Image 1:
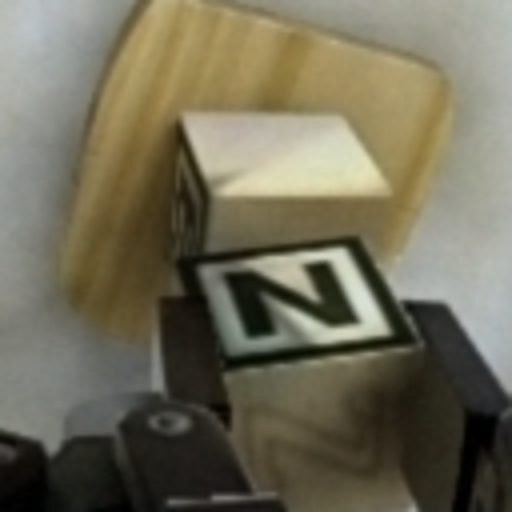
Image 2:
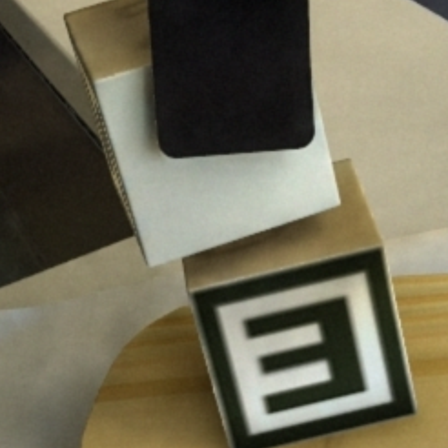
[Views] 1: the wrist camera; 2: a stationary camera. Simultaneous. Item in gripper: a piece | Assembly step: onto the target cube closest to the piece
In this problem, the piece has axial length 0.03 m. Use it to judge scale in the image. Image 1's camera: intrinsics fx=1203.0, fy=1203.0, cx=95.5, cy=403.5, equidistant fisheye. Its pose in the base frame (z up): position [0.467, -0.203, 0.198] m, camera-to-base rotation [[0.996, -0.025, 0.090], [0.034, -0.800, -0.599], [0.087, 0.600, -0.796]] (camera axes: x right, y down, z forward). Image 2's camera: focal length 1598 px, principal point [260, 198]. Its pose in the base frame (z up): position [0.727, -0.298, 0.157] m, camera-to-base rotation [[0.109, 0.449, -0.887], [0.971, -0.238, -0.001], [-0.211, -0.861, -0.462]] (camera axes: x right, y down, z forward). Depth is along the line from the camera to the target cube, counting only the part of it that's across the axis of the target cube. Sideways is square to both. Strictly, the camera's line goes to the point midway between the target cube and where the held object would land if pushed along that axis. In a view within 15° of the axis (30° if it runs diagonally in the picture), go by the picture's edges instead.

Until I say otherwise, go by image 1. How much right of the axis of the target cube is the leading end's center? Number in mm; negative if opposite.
-6.1

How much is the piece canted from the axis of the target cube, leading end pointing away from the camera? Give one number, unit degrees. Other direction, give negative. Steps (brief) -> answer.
If it were straight, the piece would be seen about 36° from end-on
It's seen about 36° from end-on
Its rear end leans 36 - 36 = 0°
Answer: 0

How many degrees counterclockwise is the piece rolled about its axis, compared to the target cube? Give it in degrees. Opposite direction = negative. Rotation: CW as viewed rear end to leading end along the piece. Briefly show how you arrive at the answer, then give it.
Across its leading end, its midline runs from [175, 338] to [360, 313]
Matched to the target cube, that would run from [175, 327] to [358, 324]
So it's rolled about 8° counterclockwise
Answer: 8

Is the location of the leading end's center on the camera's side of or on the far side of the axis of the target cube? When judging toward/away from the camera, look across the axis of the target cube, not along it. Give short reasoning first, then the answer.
Image 1: leading end at [268, 325], target cube at [291, 277]
Image 2: leading end at [223, 196], target cube at [272, 219]
Let g be the gap along the axis, d the offset away from image 1's camera, and s the offset to the right in image 1
s ≈ -6.1 mm
In image 1 it looks 5.6 mm out along the axis: 0.56 g + 0.83 d + 0.02 s = 5.6
In image 2 it looks 5.2 mm out along the axis: 0.88 g - 0.2 d - 0.43 s = 5.2
Solving: g = 3.9 mm, d = 4.3 mm
Answer: Far side

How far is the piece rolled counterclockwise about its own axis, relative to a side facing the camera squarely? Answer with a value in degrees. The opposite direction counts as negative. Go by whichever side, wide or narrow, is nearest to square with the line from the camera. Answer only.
-15
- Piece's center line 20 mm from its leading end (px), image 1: [296, 403]
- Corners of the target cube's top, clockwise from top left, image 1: [205, 192], [395, 194], [366, 353], [190, 356]
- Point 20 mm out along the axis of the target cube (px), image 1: [321, 349]
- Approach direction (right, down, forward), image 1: [-0.09, -0.60, 0.80]
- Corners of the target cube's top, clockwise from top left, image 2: [172, 198], [351, 154], [384, 242], [184, 291]
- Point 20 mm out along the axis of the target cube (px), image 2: [244, 102]
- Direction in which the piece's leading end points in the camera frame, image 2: [0.22, 0.86, 0.46]
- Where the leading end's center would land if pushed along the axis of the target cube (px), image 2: [229, 218]
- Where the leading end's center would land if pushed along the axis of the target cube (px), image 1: [263, 312]
